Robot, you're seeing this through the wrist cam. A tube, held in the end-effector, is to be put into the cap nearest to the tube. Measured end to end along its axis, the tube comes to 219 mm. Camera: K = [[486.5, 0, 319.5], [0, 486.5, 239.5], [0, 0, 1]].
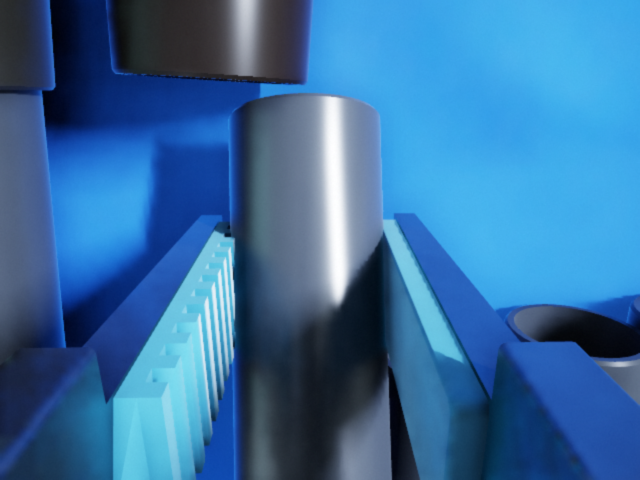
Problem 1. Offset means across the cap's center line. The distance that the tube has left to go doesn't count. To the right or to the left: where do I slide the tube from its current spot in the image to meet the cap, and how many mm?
To the left, 14.6 mm
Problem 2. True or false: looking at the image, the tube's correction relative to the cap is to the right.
False
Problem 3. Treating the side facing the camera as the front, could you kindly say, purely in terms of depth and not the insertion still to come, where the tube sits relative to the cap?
Behind it
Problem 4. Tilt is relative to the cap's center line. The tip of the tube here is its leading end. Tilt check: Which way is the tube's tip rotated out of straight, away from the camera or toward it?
The tip is rotated 19° away from the camera.
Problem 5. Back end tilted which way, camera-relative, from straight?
Toward the camera.
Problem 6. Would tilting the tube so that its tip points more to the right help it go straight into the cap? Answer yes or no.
yes
